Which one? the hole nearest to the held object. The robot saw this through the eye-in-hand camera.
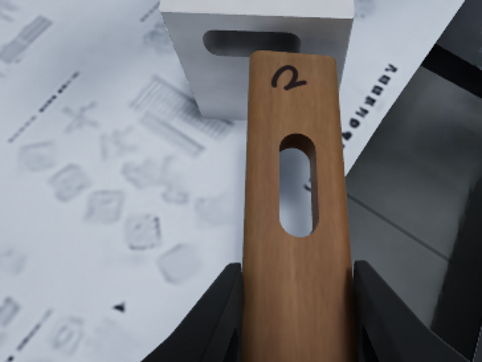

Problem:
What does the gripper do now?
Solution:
Tilt the held object's back end 3° to the left and 4° further from the camera, pivoting on its leading end. Twist it 8° anticlockwise, as seen from its back end. Move the held object 14.1 mm to the left and 4.3 mm further from the camera. Then guide it straight in.

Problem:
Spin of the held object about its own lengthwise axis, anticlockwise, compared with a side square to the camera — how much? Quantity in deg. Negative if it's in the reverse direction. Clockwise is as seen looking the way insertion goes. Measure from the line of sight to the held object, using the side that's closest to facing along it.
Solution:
-9

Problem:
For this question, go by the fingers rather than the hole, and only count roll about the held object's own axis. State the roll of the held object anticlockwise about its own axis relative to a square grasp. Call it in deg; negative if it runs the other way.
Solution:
-9

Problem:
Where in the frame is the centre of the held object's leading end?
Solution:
(293, 62)

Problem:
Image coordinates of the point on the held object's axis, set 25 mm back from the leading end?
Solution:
(294, 128)

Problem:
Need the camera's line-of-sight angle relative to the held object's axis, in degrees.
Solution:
52

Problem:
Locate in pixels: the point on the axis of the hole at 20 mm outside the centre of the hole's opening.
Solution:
(247, 95)

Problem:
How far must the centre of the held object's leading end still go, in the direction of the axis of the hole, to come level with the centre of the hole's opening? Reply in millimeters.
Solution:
8.6 mm

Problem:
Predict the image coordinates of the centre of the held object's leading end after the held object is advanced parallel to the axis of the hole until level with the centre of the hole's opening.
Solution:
(294, 40)

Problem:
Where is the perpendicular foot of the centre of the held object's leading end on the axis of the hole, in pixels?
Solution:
(250, 65)

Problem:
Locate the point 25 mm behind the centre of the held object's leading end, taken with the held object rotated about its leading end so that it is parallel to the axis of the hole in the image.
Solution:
(289, 130)

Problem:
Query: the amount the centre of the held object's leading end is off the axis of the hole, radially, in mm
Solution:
14.7
